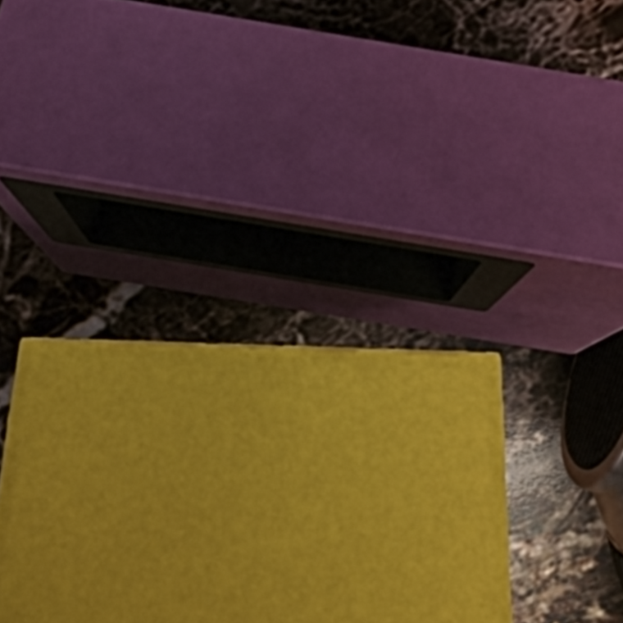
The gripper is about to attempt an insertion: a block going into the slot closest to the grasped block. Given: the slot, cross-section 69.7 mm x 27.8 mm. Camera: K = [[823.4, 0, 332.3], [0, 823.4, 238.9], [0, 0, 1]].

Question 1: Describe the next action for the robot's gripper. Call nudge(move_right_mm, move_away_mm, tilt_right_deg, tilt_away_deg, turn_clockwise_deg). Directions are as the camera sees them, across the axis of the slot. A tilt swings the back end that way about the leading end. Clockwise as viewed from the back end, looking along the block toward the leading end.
nudge(-2.7, 9.3, -7, 1, 0)
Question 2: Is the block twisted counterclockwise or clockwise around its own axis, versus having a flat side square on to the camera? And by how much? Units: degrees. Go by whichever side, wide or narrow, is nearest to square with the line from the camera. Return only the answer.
counterclockwise, 2°
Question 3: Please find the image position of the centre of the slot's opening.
(268, 251)
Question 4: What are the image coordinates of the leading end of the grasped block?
(265, 359)
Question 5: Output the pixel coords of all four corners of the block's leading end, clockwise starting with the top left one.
(17, 333), (503, 350), (465, 380), (65, 367)
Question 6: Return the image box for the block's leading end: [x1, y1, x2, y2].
[17, 333, 503, 380]
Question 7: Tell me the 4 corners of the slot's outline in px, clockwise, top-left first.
(51, 190), (483, 261), (449, 301), (89, 243)
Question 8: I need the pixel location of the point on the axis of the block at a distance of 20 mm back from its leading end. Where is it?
(259, 492)
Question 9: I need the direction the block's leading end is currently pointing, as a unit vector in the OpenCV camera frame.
[0.02, -0.95, 0.32]
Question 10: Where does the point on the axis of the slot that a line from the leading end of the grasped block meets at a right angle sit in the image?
(247, 365)
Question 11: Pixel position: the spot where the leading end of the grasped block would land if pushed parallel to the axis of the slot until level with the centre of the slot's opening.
(287, 238)
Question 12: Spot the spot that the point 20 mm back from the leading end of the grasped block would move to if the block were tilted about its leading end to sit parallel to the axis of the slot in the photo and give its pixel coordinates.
(242, 490)
